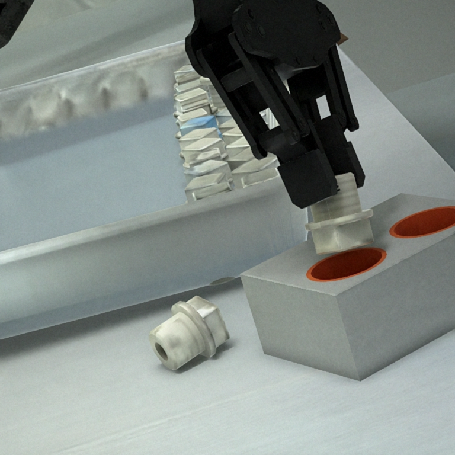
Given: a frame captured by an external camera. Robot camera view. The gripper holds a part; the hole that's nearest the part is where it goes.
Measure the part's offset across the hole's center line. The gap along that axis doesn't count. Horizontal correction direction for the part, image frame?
left

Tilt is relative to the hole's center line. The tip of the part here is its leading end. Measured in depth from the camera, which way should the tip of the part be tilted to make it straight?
Away from the camera

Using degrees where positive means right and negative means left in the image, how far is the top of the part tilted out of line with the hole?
3.1°
